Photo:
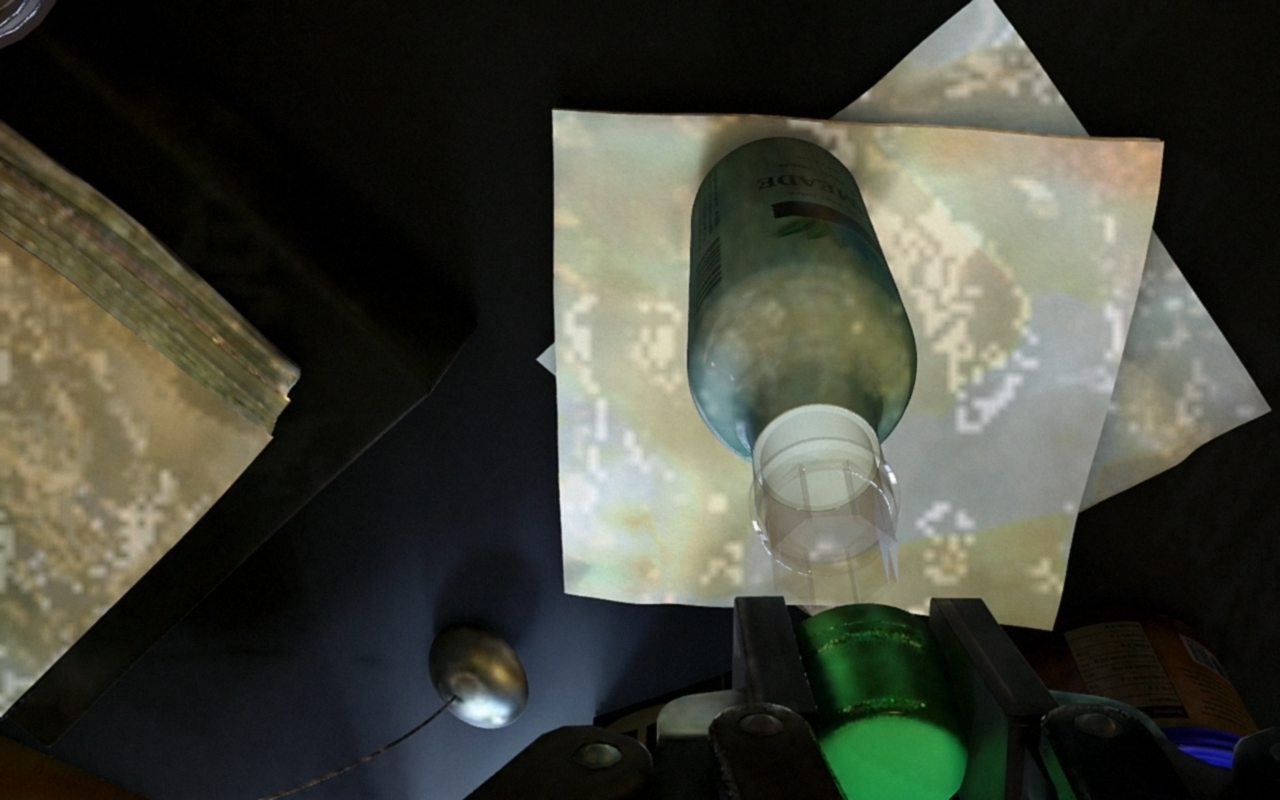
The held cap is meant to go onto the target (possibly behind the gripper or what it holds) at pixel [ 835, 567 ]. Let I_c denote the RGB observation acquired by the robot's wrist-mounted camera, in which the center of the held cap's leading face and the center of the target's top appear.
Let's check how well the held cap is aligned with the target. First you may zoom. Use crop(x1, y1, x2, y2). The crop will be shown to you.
crop(660, 380, 1080, 800)
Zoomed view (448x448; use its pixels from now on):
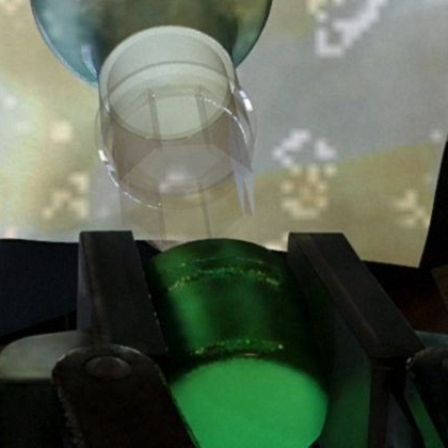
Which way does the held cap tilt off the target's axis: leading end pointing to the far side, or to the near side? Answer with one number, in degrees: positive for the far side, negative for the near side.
-4
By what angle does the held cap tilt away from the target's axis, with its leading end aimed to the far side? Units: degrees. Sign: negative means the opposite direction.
-4
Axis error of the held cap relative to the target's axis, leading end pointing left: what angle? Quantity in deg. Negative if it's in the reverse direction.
3
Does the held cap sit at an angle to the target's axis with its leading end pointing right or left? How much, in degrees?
left, 3 degrees
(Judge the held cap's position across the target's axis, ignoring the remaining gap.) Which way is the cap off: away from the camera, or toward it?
away
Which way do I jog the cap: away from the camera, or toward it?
toward
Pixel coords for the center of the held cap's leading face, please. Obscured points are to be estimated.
[208, 303]
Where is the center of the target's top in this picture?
[187, 199]
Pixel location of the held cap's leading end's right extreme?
[299, 287]
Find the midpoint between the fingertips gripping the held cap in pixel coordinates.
[206, 293]
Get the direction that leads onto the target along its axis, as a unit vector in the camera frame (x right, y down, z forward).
[0.05, -0.49, 0.87]
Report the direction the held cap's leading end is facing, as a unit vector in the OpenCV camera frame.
[-0.02, -0.54, 0.84]
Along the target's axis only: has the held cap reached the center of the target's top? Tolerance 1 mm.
no
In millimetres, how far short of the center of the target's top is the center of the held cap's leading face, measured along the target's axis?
13.7 mm
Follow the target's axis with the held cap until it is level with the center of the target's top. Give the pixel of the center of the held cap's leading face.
[197, 238]
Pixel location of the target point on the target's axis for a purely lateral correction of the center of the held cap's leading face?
[197, 262]
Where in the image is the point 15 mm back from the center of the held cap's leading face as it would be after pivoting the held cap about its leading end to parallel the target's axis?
[222, 385]
